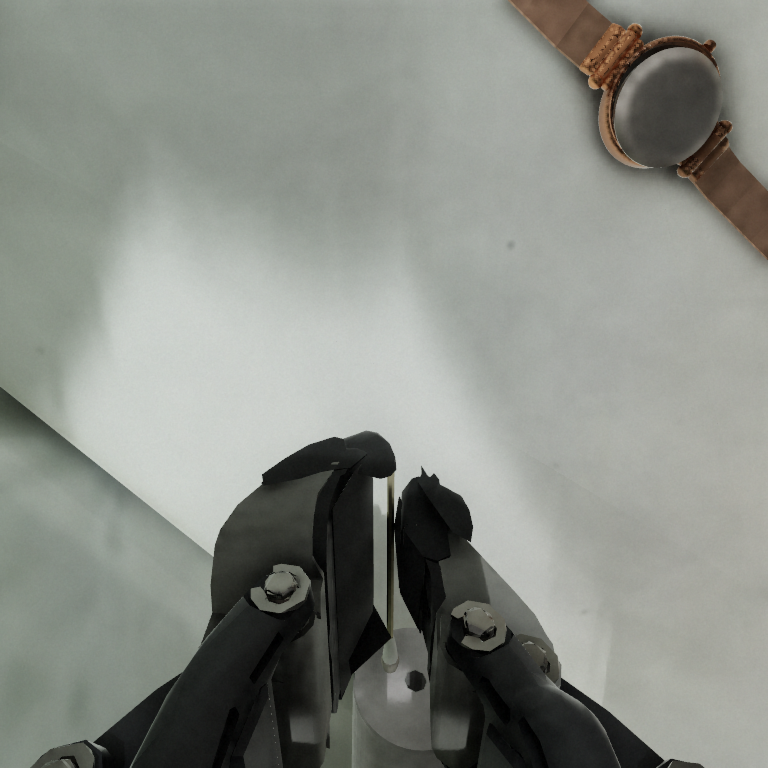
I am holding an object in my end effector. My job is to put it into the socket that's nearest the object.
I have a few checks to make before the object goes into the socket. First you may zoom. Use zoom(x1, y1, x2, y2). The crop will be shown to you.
zoom(300, 560, 460, 720)
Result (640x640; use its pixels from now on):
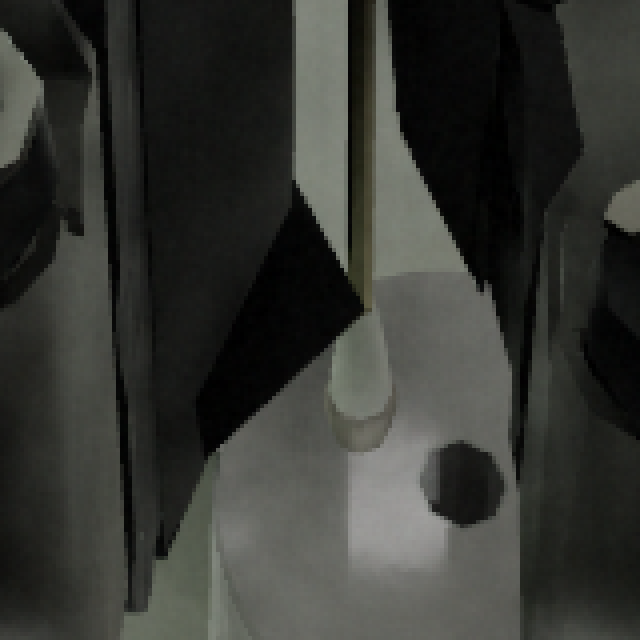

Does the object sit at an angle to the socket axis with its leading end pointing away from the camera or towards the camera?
Towards

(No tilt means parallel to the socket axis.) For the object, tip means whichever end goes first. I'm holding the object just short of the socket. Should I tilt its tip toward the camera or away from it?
Away from the camera.

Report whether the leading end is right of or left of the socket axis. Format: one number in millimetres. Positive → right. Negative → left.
-8.2

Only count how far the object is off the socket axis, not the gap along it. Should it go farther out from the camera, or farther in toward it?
Farther out from the camera, 1.4 mm.

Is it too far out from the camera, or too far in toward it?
Too far in toward the camera, 1.4 mm.

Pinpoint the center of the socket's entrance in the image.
[462, 483]

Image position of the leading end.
[360, 441]

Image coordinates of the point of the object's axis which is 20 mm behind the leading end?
[361, 226]

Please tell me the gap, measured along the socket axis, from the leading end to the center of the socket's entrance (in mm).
4.9

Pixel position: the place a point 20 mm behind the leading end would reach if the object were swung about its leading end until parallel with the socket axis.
[370, 247]

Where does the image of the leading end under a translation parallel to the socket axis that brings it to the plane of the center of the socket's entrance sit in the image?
[357, 486]

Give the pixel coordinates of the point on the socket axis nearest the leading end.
[466, 438]
